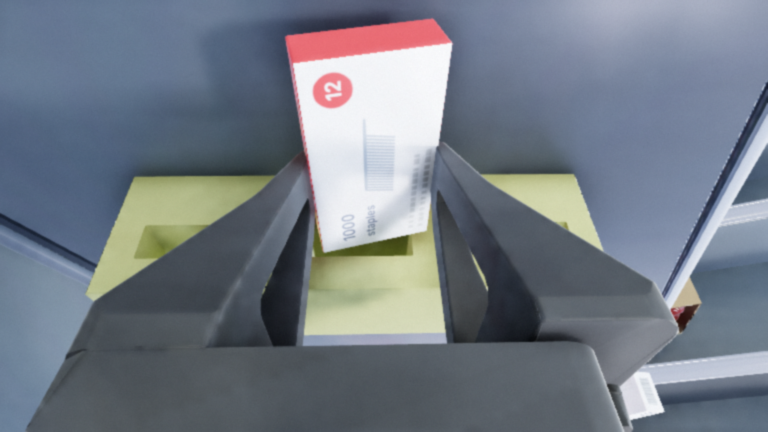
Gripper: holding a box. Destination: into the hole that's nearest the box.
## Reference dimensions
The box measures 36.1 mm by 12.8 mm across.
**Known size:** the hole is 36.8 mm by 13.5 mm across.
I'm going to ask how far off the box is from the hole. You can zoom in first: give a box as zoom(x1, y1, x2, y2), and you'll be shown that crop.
zoom(170, 40, 480, 350)
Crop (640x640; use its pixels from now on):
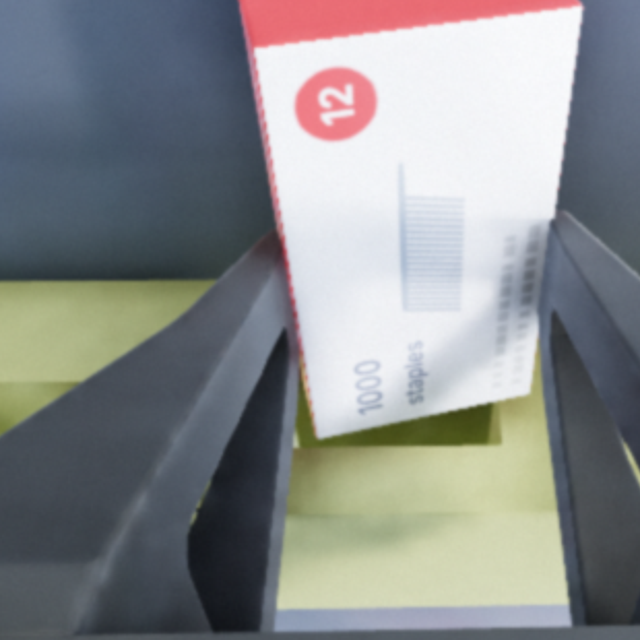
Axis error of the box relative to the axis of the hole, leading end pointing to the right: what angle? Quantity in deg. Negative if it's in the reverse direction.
0.5
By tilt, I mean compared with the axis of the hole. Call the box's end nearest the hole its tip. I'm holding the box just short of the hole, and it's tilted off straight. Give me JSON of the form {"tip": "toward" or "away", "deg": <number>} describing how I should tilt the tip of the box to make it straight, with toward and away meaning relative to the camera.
{"tip": "away", "deg": 5.4}
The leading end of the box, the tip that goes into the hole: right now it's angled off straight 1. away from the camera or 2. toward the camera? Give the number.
2
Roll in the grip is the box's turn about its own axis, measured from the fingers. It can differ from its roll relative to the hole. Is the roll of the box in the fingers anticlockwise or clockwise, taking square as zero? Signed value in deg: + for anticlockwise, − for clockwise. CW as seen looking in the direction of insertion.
14.2
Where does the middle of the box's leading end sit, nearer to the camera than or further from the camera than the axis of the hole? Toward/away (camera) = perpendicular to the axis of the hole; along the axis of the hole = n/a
Further
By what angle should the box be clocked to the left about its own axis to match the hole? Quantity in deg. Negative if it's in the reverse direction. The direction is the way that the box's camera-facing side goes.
14.0
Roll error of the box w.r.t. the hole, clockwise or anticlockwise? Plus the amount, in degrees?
Anticlockwise, 14.0°
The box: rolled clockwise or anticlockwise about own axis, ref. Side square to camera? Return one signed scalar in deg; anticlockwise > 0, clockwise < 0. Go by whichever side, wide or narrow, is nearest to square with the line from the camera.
13.7
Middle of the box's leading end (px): (416, 388)
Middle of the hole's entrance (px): (391, 411)
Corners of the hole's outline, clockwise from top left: (284, 379), (496, 378), (502, 445), (278, 447)
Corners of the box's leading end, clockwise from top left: (302, 381), (506, 340), (530, 395), (316, 440)
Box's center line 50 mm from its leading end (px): (411, 133)
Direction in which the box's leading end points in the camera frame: [-0.01, 0.66, 0.75]
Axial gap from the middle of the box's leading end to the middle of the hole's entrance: 4 mm
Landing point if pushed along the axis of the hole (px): (416, 400)
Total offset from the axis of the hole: 5 mm
